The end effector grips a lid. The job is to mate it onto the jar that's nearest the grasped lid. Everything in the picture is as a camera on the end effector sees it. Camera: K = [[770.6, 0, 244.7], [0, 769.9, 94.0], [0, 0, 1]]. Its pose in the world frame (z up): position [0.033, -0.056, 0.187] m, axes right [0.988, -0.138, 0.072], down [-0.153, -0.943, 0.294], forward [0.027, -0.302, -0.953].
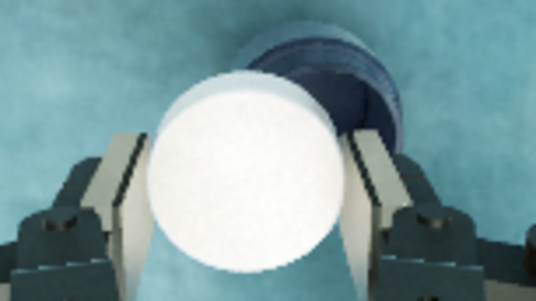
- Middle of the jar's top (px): (322, 142)
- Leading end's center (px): (246, 160)
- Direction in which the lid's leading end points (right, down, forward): [0.00, -0.31, 0.95]
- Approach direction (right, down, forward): [-0.07, -0.29, 0.95]
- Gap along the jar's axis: 2.2 mm
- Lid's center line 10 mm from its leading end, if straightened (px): (249, 179)

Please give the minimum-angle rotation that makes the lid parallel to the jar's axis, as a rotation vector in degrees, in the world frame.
[-1, 4, 0]

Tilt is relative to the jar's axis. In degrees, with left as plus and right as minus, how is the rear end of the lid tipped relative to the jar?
+4°

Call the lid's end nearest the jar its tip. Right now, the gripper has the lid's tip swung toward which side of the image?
Right

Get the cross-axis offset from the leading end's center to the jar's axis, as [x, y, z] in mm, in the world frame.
[17.0, 0.6, 0.0]

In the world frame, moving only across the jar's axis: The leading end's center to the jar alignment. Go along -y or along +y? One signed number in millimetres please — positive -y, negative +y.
-0.6

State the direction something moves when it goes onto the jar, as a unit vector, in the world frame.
[0.00, 0.00, -1.00]
